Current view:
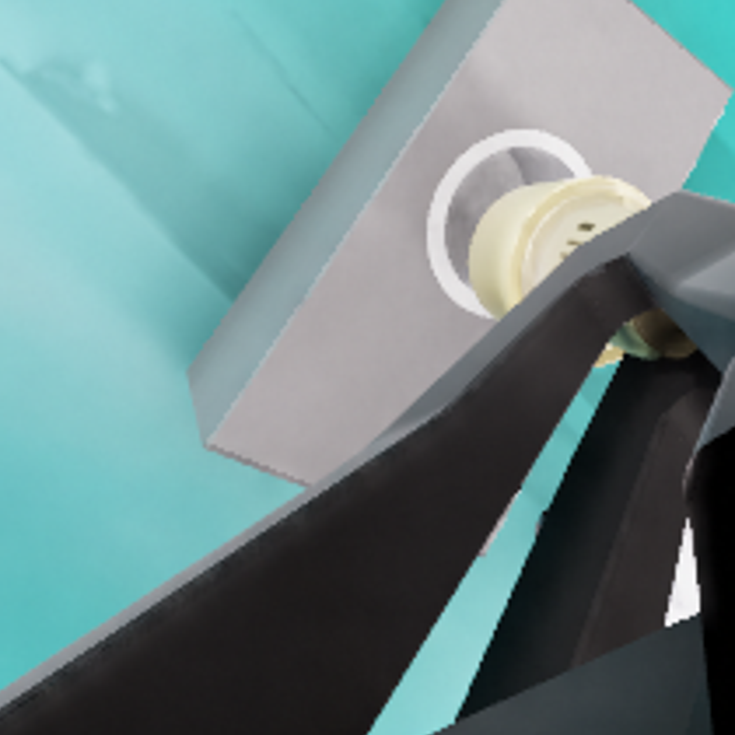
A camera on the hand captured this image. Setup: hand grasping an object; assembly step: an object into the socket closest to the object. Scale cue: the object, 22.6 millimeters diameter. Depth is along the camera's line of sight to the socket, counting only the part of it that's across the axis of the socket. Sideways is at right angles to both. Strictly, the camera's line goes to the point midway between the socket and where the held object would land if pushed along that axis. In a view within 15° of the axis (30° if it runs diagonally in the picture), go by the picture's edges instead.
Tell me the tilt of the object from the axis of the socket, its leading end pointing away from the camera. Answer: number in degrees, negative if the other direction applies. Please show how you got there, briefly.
If it were straight, the object would be seen about 28° from end-on
It's seen about 22° from end-on
Its rear end leans 28 - 22 = 6° closer to the camera, so its leading end points farther from the camera
=> +6
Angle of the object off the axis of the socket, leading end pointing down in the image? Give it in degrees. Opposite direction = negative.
+4
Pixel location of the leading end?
(535, 255)
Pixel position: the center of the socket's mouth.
(518, 223)
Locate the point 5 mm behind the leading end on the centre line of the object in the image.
(549, 259)
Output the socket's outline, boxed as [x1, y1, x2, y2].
[444, 146, 585, 301]
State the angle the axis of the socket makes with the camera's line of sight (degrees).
26°
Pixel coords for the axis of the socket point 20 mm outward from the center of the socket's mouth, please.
(582, 248)
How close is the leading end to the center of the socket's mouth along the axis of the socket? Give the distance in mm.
8.5 mm
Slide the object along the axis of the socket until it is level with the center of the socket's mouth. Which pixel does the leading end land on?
(511, 244)
